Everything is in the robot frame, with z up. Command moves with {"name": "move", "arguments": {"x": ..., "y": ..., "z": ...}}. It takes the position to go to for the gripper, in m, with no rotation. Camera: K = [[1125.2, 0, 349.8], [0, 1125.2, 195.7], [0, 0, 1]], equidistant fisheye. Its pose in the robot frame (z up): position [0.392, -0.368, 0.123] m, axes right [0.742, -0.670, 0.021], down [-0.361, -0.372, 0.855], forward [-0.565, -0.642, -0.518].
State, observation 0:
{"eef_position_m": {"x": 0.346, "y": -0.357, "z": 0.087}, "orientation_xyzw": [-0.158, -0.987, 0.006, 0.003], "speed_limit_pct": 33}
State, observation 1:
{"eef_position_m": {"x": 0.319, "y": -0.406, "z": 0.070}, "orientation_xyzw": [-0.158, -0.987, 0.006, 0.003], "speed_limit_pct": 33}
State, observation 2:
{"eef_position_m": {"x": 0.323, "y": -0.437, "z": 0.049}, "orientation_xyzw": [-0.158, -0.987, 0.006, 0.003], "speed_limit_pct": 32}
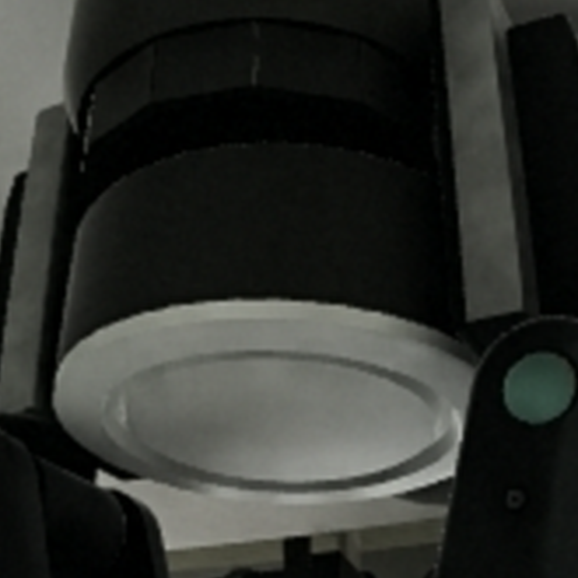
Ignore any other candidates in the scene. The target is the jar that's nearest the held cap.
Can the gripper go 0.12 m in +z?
{"name": "move", "arguments": {"x": 0.323, "y": -0.437, "z": 0.169}}

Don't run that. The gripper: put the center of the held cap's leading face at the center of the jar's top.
{"name": "move", "arguments": {"x": 0.325, "y": -0.432, "z": 0.044}}
